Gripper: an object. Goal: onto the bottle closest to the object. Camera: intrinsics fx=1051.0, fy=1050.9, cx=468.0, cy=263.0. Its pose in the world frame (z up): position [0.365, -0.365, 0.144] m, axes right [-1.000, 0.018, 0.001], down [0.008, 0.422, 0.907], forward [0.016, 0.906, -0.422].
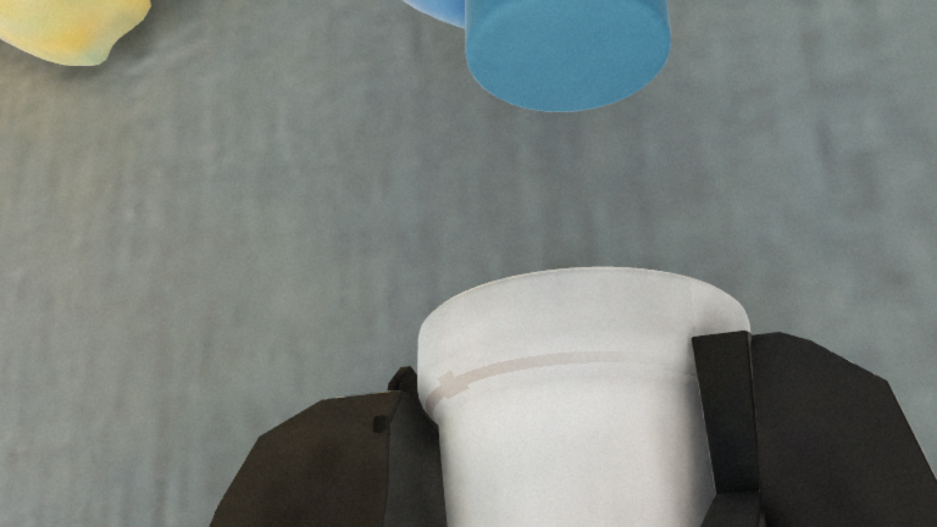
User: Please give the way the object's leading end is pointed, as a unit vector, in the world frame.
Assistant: [0.01, 0.00, -1.00]

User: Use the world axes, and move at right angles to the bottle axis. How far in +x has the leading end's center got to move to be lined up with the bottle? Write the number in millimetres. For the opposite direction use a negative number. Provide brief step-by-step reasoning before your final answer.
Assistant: Move right ≈ 0.0 mm, along [-1.00, -0.10, 0.00]
Move away from the camera ≈ -10.1 mm, along [-0.10, 1.00, 0.00]
x: 0.0 × -1.0 + -10.1 × -0.1 = 1.0 mm
So: 1.0

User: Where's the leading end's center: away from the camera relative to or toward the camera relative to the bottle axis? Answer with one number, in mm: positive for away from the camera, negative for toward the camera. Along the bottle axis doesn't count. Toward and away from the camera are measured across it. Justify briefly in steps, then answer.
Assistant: Leading end at (581, 331), bottle at (568, 58)
Gap along the axis ≈ 18.1 mm
Pushed straight on, it lands at (571, 130)
Its miss has a component of 71.5 px away from the camera
Scale that way ≈ 7.08 px/mm
Offset = 71.5 / 7.08 = 10.1 mm
So: 10.1

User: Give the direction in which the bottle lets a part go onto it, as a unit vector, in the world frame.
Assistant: [0.00, 0.00, -1.00]

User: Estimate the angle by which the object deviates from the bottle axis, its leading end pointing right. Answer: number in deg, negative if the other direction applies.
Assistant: 0

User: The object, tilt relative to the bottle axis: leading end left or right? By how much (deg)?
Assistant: 0 degrees

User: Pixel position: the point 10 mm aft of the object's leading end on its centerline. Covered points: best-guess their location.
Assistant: (588, 460)

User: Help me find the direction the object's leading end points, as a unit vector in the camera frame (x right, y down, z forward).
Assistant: [-0.01, -0.91, 0.42]

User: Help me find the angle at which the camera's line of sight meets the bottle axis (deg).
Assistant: 54 degrees

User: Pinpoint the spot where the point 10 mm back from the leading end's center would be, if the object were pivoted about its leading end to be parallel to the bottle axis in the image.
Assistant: (587, 460)
